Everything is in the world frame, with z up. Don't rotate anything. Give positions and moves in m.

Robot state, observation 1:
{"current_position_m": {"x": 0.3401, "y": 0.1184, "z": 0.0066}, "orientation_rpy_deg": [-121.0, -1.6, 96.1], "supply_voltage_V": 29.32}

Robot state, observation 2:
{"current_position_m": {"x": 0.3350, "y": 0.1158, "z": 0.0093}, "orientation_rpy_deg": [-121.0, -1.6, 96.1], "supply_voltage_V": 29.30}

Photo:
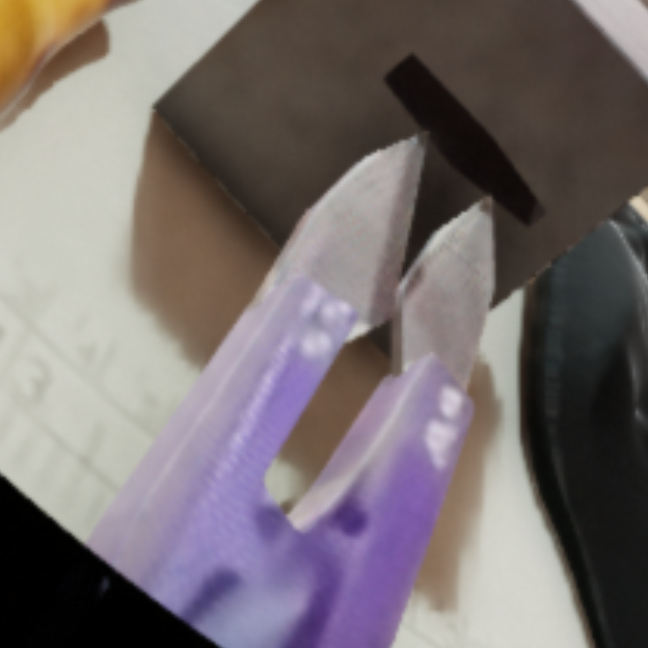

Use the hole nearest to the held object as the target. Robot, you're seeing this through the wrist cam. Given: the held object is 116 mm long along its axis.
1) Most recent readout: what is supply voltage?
29.30 V
